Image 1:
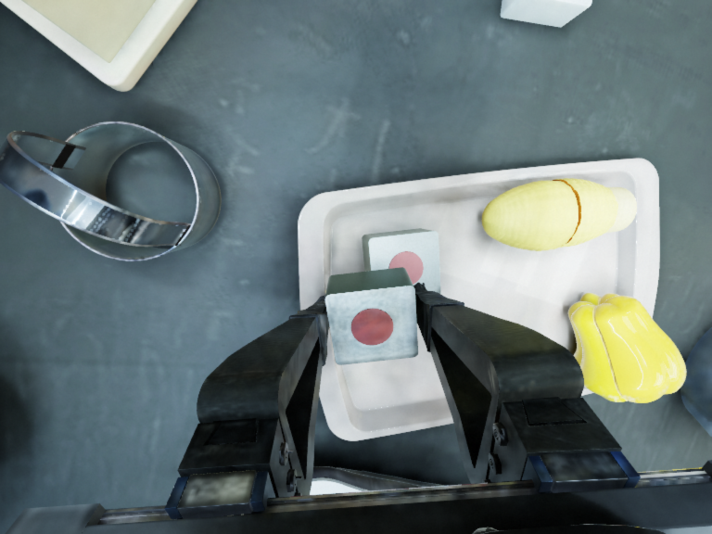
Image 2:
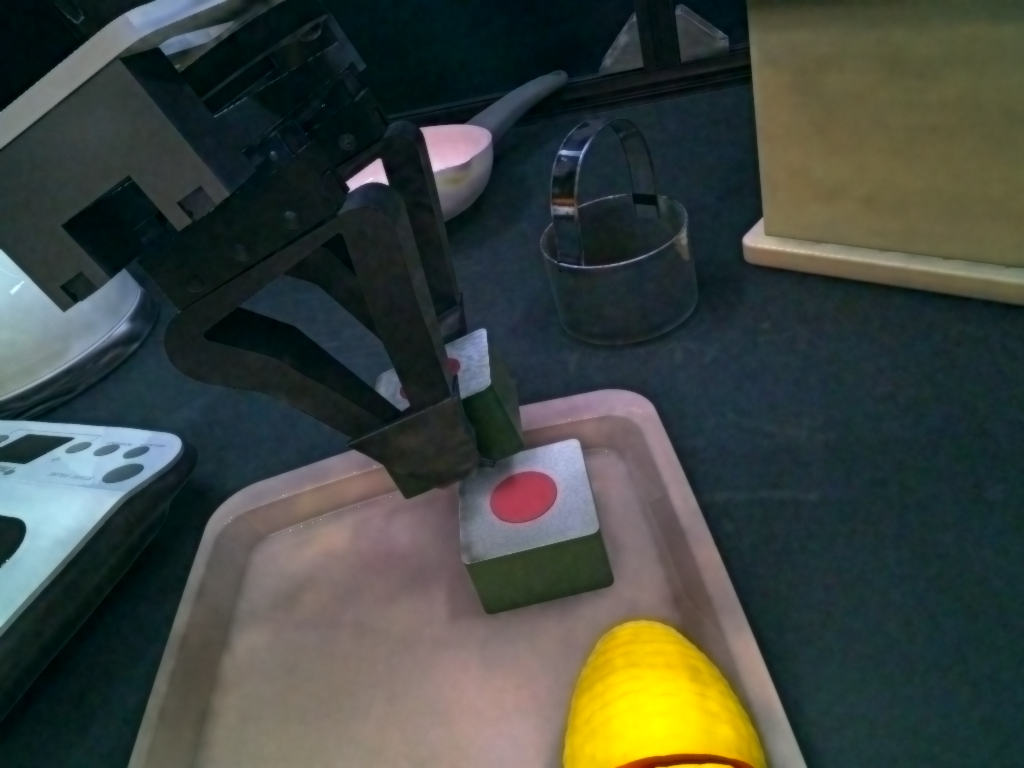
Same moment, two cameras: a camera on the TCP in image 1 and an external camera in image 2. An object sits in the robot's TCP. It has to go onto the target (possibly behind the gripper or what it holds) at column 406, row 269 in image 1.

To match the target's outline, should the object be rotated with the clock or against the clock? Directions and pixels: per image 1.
with
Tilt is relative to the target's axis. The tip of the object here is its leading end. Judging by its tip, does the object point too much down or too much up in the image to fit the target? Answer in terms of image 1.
up
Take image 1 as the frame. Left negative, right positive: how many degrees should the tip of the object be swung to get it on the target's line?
-6.8°
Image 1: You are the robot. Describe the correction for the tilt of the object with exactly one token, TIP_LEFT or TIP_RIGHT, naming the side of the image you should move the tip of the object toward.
TIP_LEFT
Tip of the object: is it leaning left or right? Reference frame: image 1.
Right.
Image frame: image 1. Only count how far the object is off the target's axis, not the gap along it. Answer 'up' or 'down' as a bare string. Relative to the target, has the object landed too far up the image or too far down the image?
down
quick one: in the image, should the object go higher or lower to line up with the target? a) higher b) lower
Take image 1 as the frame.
a
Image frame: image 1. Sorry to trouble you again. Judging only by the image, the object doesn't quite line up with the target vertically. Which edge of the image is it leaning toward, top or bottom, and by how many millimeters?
Bottom, 15.8 mm
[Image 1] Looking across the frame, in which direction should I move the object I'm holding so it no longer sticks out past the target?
To the right.
